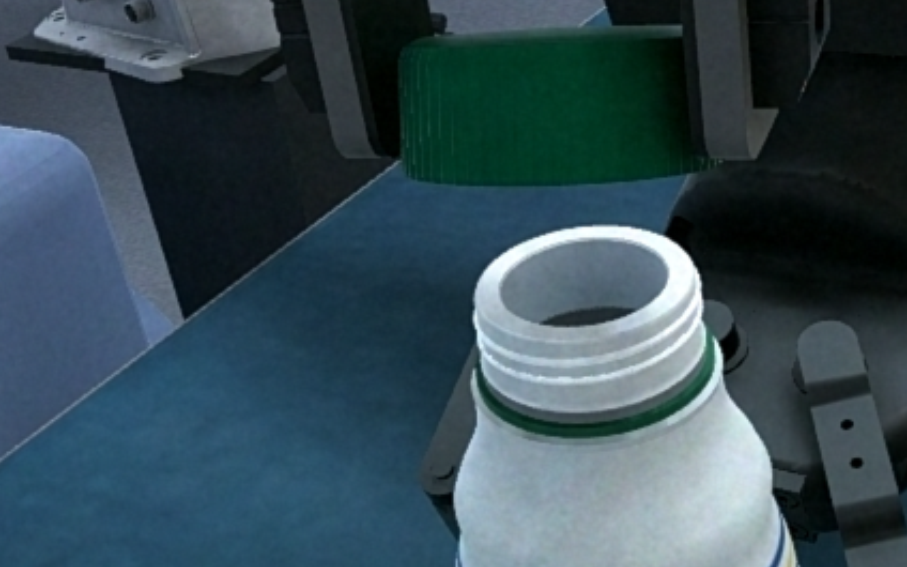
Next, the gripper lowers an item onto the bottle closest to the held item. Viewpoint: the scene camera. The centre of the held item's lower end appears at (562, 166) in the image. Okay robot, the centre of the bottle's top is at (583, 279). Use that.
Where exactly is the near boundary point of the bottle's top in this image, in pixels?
(591, 340)

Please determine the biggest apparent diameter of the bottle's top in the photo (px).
222

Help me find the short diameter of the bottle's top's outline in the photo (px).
114

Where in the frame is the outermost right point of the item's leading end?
(722, 159)

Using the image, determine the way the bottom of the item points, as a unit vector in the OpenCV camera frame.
[0.05, 0.98, 0.20]

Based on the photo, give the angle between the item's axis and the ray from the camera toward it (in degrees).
84

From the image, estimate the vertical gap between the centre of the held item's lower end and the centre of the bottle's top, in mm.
29.4

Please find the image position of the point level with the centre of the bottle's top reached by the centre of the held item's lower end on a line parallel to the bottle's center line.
(587, 351)

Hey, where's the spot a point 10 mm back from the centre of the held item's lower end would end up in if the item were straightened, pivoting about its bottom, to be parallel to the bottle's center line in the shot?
(552, 96)

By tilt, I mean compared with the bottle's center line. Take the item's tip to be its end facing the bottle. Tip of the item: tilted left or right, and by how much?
Left by 6°

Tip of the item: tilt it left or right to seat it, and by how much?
Right by 6°

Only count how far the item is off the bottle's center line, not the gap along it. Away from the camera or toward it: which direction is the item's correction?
Away from the camera.

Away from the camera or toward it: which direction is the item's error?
Toward the camera.

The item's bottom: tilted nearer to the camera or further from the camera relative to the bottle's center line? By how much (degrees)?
20° nearer

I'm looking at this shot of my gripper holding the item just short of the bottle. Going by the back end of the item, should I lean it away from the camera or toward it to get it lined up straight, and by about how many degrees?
Toward the camera, 20°
